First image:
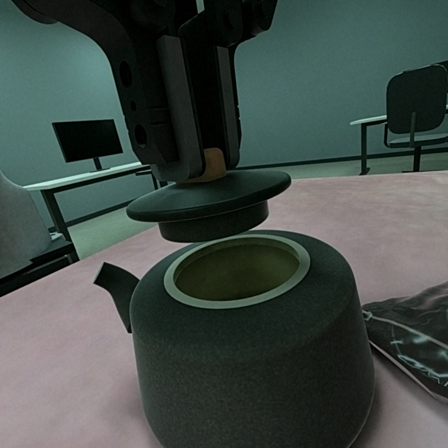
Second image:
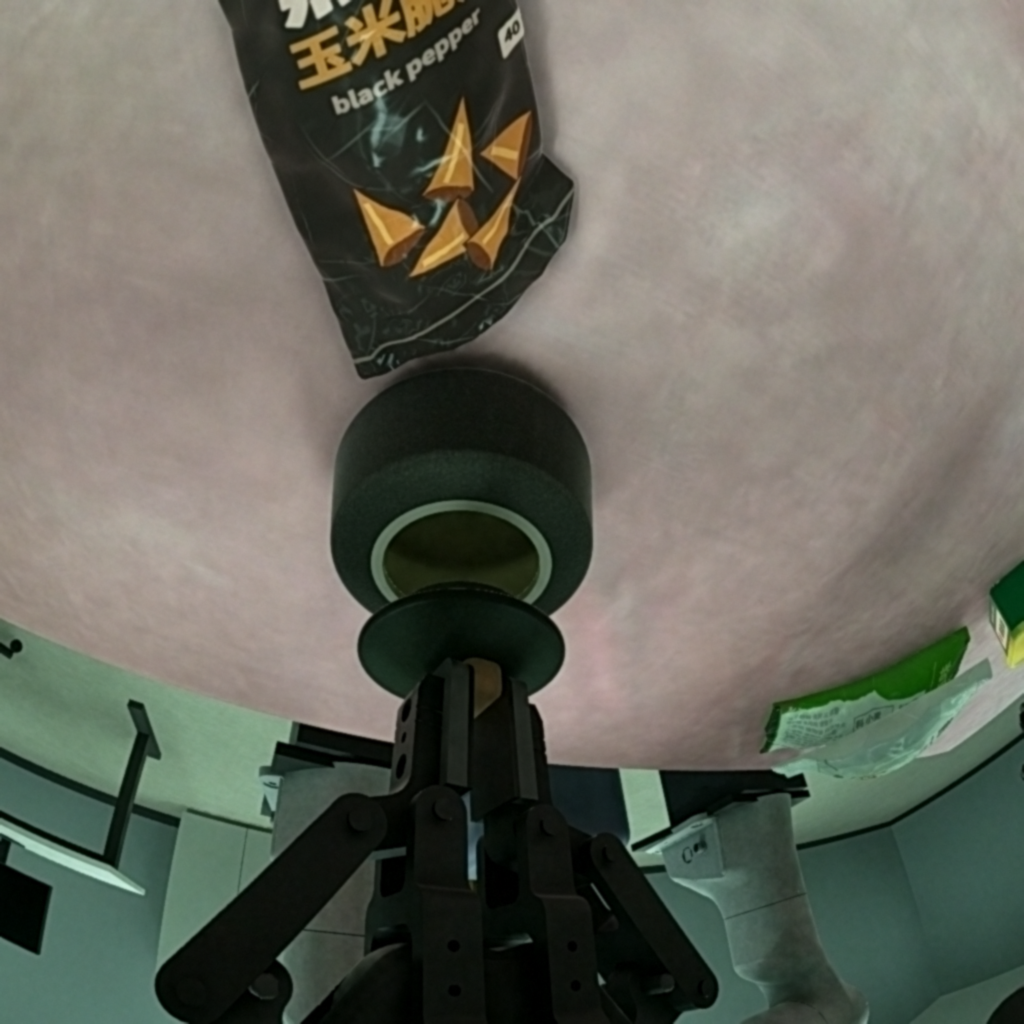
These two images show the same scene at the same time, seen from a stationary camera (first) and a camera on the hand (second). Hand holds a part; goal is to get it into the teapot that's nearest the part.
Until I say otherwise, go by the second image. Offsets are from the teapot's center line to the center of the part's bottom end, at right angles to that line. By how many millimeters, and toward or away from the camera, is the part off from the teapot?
5.1 mm away from the camera.

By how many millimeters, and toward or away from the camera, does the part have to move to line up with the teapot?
5.1 mm toward the camera.

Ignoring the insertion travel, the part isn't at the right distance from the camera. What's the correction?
Bring it closer to the camera.
